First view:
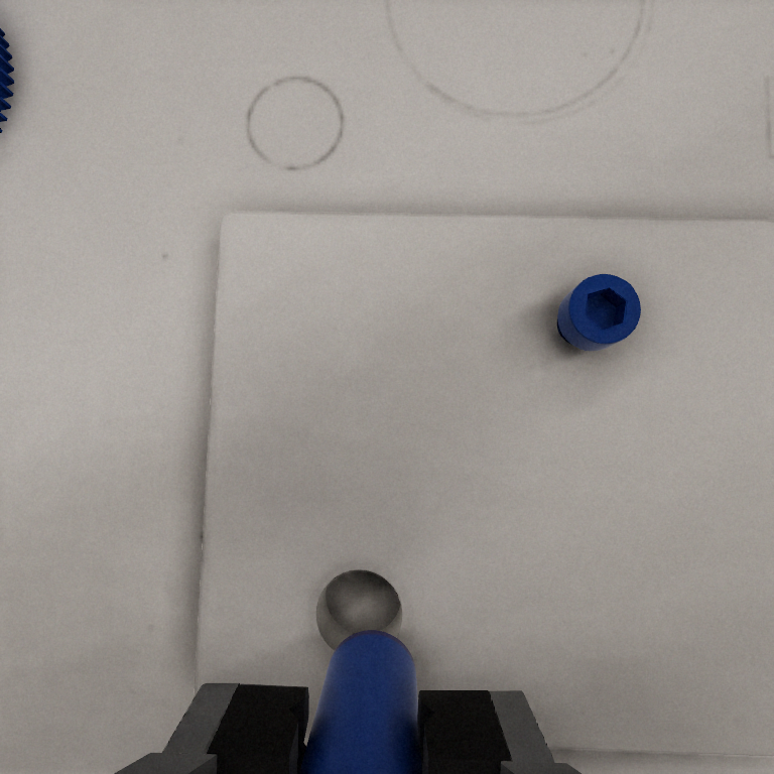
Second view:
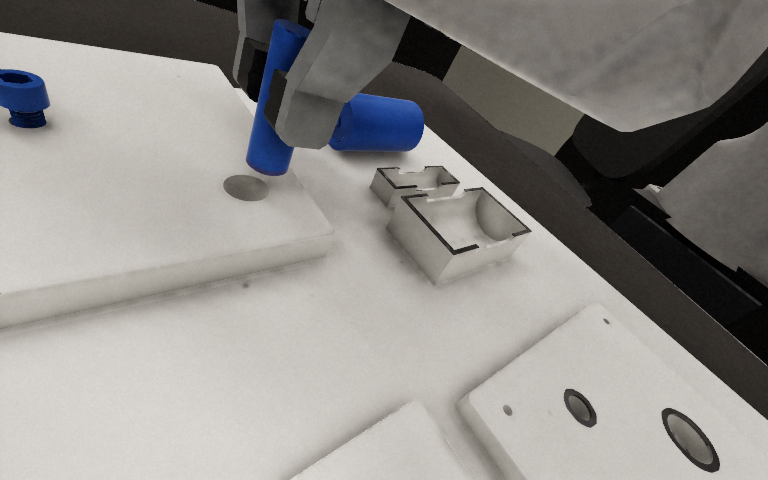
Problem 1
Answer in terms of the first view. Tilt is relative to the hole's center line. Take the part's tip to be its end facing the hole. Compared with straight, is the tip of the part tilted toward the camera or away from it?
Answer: The tip is tilted 3.6° toward the camera.

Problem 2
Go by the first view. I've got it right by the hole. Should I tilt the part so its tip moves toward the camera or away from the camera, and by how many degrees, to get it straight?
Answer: Tip away from the camera, 3.6°

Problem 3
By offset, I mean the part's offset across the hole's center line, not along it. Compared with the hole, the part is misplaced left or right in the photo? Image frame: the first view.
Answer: Right

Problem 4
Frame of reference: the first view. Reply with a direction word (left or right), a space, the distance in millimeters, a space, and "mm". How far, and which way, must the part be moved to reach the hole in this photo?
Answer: left 4.3 mm

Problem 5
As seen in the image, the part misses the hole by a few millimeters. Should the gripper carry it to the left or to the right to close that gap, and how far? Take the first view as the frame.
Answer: To the left, 4.3 mm

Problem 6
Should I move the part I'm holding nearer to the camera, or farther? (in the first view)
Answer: I should move it nearer.
